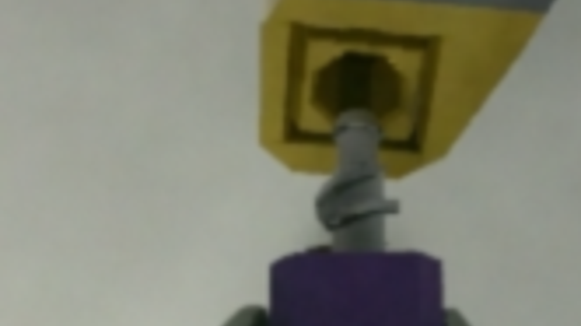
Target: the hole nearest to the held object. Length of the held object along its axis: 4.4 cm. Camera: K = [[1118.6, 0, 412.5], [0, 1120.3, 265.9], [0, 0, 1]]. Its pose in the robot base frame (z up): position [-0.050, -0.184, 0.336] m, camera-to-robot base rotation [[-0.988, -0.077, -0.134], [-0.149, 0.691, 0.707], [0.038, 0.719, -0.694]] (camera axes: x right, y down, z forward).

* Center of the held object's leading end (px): [357, 116]
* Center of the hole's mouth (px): [359, 92]
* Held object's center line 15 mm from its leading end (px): [358, 219]
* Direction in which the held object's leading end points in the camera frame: [-0.02, -0.94, 0.34]
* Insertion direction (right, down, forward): [-0.04, -0.72, 0.69]
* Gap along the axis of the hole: 5.1 mm
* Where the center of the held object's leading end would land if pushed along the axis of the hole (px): [357, 93]
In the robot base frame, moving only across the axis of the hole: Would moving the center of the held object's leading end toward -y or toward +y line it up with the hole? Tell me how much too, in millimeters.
0.3 mm -y
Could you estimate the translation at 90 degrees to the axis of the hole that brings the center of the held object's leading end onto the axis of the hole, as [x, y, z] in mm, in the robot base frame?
[-0.3, -0.3, 0.0]
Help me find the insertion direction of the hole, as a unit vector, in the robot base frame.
[0.00, 0.00, -1.00]
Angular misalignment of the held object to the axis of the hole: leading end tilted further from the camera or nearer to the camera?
Nearer
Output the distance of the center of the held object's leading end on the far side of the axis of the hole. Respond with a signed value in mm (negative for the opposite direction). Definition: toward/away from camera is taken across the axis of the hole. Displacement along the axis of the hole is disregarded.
0.2
